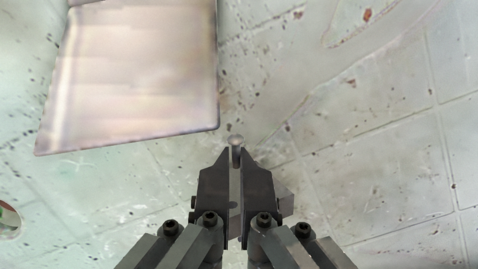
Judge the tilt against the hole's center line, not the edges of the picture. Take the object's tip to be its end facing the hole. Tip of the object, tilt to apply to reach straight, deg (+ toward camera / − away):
9°
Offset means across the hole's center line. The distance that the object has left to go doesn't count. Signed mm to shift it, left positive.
3.6 mm
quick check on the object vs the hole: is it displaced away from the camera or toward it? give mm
toward the camera, 1.6 mm
